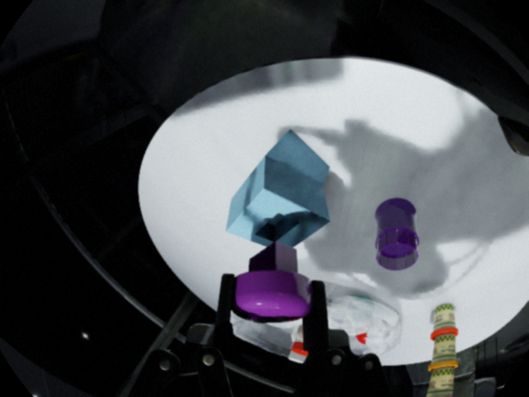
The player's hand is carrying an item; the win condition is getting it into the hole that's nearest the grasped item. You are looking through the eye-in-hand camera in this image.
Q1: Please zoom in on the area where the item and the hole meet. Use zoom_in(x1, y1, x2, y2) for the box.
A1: zoom_in(170, 130, 360, 320)
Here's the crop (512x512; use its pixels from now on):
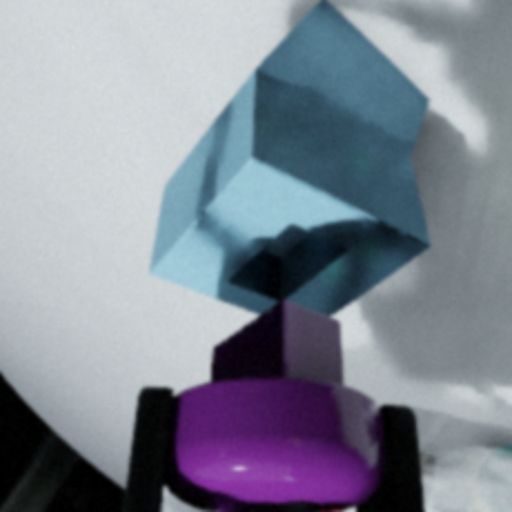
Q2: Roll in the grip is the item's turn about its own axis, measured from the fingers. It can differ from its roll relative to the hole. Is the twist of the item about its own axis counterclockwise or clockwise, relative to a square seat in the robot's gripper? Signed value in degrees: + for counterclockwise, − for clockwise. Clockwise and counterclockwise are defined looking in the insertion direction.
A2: -24.1
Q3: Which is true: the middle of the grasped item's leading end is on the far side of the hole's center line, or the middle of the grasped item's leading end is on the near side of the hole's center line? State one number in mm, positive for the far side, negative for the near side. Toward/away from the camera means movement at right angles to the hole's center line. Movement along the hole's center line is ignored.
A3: -10
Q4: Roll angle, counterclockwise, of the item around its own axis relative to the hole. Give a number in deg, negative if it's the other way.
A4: -1.6
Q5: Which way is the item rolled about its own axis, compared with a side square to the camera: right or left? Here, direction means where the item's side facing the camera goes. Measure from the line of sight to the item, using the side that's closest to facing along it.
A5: right
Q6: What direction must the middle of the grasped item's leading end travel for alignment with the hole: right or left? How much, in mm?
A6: 3 mm right
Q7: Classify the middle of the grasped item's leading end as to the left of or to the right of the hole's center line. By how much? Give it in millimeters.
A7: 3 mm left
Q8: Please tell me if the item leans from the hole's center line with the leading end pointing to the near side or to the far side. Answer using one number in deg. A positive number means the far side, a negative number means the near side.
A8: -0.3
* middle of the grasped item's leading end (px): (273, 334)
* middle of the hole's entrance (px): (285, 266)
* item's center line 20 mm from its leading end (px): (272, 417)
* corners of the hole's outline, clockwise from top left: (226, 281), (291, 222), (349, 249), (281, 302)
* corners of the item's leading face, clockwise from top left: (211, 346), (282, 296), (342, 319), (266, 365)
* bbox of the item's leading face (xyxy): [211, 296, 342, 365]
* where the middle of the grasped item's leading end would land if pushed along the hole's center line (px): (274, 243)
